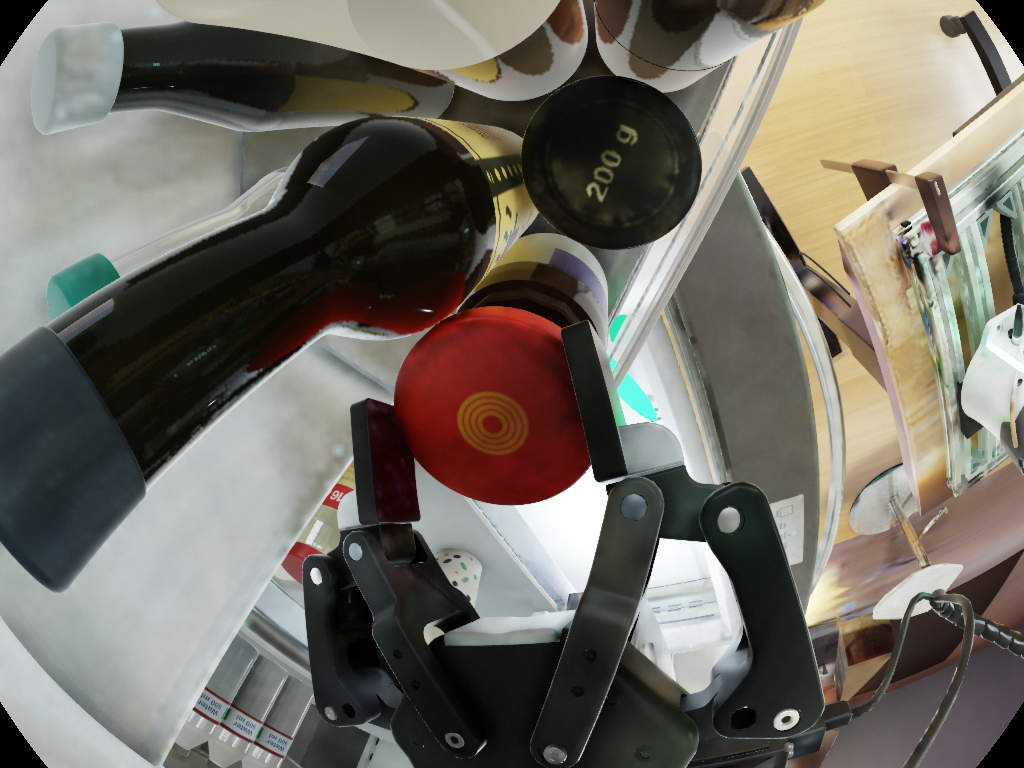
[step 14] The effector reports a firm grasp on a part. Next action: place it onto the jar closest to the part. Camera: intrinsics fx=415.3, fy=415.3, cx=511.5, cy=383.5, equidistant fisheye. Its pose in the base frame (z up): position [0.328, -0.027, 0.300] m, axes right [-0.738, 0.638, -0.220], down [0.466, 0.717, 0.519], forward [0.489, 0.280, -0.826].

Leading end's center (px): [500, 406]
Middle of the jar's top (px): [519, 363]
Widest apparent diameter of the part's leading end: 204 px
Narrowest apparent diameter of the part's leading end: 176 px
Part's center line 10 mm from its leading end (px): [493, 422]
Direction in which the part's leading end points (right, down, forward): [0.19, -0.42, 0.89]
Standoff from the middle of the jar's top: 37.5 mm
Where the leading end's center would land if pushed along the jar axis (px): [524, 351]

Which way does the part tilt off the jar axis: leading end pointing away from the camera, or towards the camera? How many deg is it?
7° away

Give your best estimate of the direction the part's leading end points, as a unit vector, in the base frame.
[0.10, 0.07, -0.99]

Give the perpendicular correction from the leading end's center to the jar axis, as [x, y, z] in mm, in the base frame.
[4.9, 2.7, 0.0]

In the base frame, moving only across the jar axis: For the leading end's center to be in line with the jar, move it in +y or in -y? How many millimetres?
2.7 mm +y

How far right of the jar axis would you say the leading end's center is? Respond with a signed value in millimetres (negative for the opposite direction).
0.0

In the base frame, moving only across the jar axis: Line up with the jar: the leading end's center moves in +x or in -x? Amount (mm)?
4.9 mm +x

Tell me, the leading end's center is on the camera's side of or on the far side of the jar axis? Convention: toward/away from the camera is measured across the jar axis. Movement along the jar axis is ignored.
Camera's side

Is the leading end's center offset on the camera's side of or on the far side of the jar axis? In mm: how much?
5.6 mm to the camera's side
